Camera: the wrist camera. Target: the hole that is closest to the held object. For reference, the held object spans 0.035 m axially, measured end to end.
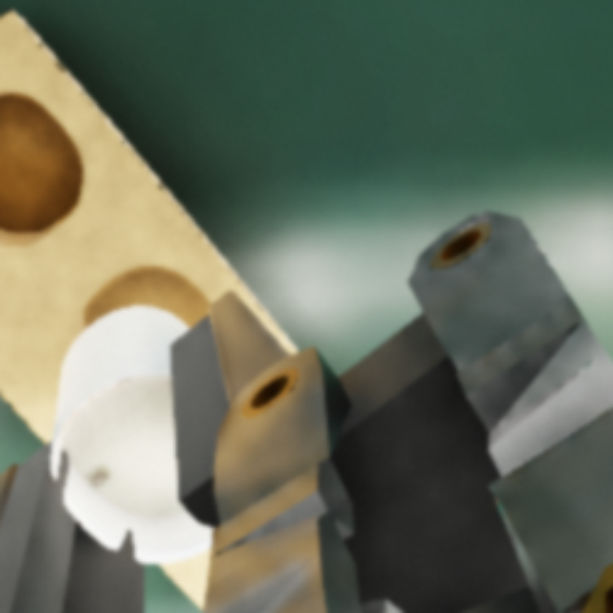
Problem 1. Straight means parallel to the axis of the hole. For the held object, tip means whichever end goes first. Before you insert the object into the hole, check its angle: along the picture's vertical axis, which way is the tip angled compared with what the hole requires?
Up

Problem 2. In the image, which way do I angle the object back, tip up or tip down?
Tip down

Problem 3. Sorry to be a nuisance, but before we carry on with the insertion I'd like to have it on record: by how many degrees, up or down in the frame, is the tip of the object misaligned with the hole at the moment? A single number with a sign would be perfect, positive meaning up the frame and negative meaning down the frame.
+5°

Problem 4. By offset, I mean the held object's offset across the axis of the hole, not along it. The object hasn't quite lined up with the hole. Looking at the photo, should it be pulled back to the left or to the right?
It should be pulled back to the right.

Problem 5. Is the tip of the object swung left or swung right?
It's swung left.
